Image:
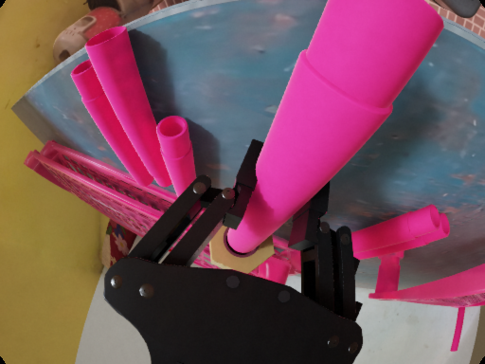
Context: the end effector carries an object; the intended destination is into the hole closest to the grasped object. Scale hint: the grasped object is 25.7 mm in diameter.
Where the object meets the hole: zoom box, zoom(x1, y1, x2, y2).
zoom(200, 180, 300, 280)
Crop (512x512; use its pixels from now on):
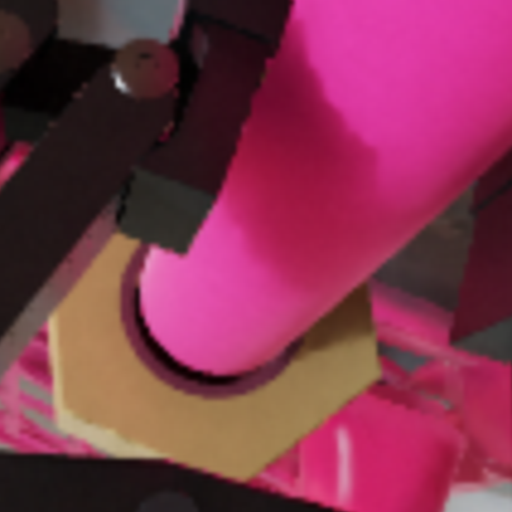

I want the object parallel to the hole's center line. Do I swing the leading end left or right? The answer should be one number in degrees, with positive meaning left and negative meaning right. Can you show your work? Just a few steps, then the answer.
Leading end at (221, 294)
50 mm back along its center line: (297, 188)
If it were straight, that would be at (292, 216)
The difference has a component of 6.3 px right
At about 8.54 px/mm, that's 6.3 / 8.54 = 0.7 mm
Its rear end leans asin(0.7 / 50) = 1° that way, so its leading end points left
Final answer: -1

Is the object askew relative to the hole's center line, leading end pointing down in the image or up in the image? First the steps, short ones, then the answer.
Leading end at (221, 294)
50 mm back along its center line: (297, 188)
If it were straight, that would be at (292, 216)
The difference has a component of 28.6 px up in the image
At about 8.51 px/mm, that's 28.6 / 8.51 = 3.4 mm
Its rear end leans asin(3.4 / 50) = 4° that way, so its leading end points down in the image
Final answer: Down

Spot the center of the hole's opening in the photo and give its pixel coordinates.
(215, 302)

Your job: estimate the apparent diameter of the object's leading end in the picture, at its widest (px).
162 px

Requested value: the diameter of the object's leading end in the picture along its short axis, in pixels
154 px

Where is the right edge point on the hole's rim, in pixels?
(296, 304)

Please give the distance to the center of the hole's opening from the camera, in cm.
17.2 cm

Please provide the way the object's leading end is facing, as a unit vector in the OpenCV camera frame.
[-0.17, 0.49, 0.86]

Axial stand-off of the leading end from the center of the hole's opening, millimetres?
Unclear from nearly end-on: probably 0 to 12 mm. A look from the side would settle it.

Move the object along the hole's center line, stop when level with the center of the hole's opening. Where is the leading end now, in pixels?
(216, 299)

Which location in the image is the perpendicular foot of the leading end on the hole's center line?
(220, 297)
